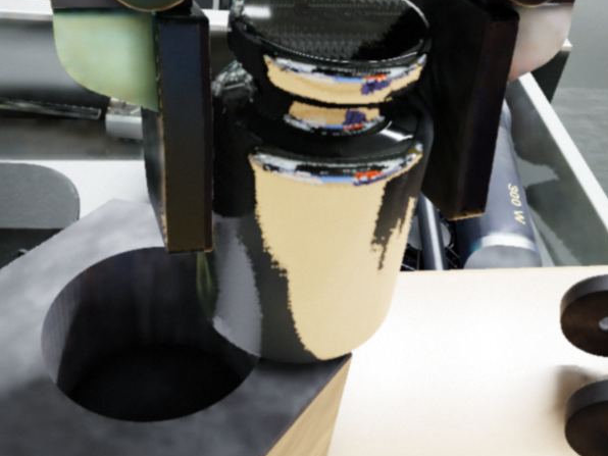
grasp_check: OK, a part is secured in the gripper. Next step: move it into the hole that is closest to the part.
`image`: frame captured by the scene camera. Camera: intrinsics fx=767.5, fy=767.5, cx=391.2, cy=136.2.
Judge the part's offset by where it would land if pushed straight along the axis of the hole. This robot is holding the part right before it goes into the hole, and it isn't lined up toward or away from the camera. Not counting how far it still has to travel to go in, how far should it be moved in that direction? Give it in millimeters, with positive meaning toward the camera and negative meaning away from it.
+10.3 mm
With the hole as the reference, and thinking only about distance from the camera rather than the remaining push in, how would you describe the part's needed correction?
Closer to the camera
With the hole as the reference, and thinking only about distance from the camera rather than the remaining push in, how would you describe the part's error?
Further from the camera than the target
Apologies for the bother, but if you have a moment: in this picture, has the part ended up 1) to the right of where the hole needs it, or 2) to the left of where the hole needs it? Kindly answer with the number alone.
1
